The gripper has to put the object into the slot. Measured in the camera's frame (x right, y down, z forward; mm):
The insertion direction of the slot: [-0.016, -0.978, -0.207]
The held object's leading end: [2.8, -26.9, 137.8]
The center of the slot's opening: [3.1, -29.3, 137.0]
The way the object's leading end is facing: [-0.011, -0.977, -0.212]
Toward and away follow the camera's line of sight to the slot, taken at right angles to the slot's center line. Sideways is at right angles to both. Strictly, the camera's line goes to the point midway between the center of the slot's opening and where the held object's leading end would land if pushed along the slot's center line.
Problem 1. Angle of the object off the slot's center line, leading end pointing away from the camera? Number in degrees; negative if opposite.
0

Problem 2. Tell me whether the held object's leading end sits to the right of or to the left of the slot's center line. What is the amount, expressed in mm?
0 mm

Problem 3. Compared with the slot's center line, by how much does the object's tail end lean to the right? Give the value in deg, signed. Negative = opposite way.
0

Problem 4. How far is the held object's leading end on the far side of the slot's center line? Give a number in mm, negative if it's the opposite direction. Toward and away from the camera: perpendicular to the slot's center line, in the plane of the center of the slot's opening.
0
